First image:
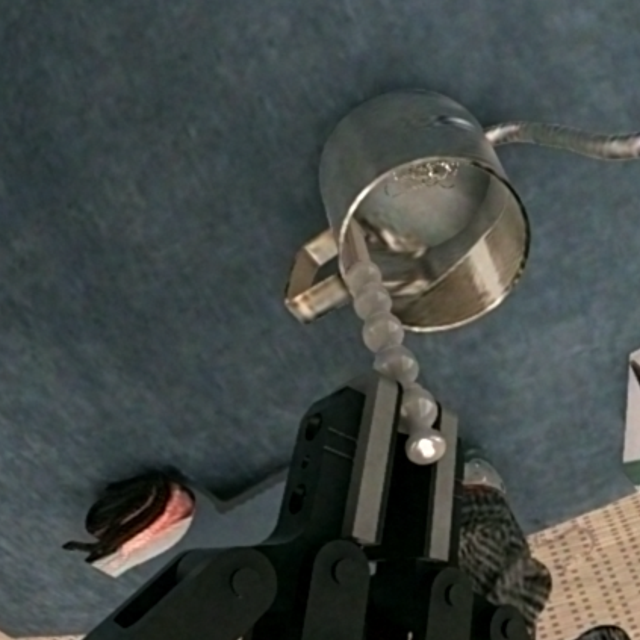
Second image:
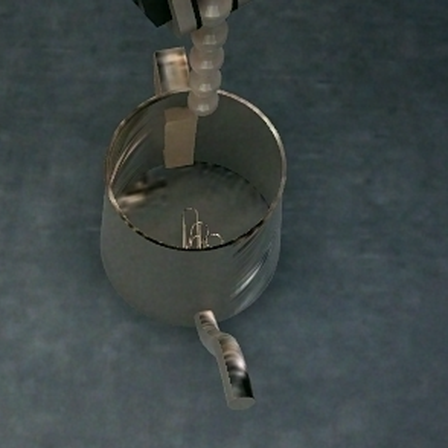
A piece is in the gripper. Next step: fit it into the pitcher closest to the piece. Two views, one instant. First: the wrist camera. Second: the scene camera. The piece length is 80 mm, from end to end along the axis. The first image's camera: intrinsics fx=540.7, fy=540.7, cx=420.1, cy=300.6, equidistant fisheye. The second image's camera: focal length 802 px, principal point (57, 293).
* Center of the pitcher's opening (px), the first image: (436, 250)
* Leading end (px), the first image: (363, 274)
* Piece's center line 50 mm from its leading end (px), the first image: (396, 367)
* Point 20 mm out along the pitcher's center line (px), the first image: (448, 282)
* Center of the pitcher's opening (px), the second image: (194, 166)
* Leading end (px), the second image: (202, 102)
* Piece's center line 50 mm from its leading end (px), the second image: (209, 33)
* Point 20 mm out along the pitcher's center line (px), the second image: (195, 140)
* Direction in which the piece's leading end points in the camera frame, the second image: [0.14, 0.18, 0.97]
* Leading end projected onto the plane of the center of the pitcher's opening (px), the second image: (202, 104)
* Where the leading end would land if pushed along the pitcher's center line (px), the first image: (362, 273)
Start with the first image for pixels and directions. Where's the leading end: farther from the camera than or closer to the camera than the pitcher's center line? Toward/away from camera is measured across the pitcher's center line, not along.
Farther
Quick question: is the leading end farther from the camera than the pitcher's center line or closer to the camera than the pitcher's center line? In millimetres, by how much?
Farther, 1.6 mm
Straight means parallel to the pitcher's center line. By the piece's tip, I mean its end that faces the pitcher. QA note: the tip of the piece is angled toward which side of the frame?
Left
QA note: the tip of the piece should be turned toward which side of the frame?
Right
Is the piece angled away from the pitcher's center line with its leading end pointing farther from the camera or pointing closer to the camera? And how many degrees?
Farther, 1°
